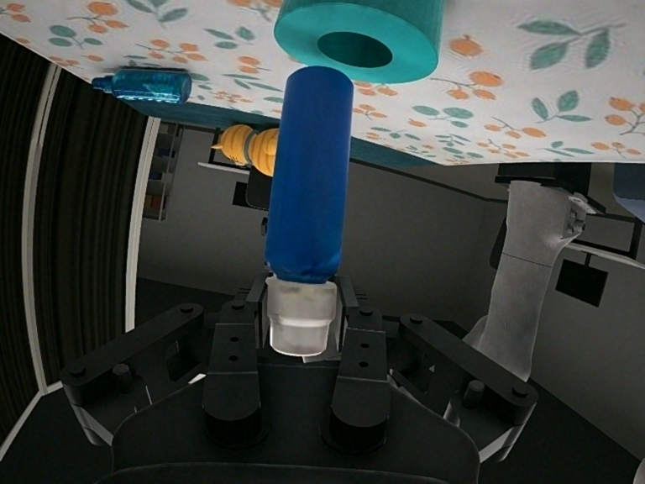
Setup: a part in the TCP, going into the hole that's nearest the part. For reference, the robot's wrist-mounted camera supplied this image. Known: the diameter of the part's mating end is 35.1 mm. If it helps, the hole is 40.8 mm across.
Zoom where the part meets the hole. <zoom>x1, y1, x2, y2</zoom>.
<zoom>140, 0, 520, 380</zoom>
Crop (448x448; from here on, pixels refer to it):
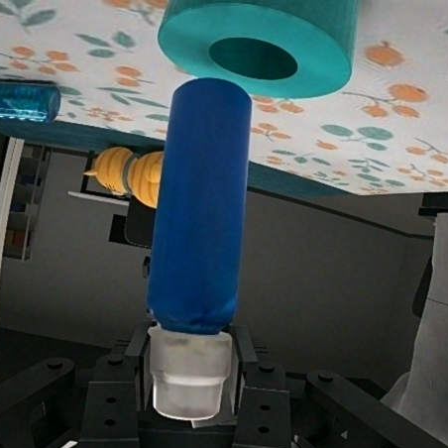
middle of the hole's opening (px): x=253, y=60
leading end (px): x=212, y=96
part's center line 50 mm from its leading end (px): x=201, y=203
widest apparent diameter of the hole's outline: 90 px
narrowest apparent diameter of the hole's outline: 39 px
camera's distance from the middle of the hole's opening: 18.0 cm
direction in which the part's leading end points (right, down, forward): [0.09, -1.00, 0.03]
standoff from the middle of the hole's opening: 22 mm
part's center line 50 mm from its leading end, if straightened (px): x=188, y=204
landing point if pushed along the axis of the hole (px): x=222, y=54
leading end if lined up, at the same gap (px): x=243, y=102
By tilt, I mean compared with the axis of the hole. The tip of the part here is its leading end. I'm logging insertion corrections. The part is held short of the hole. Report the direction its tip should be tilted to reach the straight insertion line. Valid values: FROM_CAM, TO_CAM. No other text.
TO_CAM
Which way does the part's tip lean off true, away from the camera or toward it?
Away
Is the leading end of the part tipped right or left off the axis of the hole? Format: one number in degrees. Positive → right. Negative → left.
-6
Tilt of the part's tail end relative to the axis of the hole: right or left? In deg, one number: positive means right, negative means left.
6
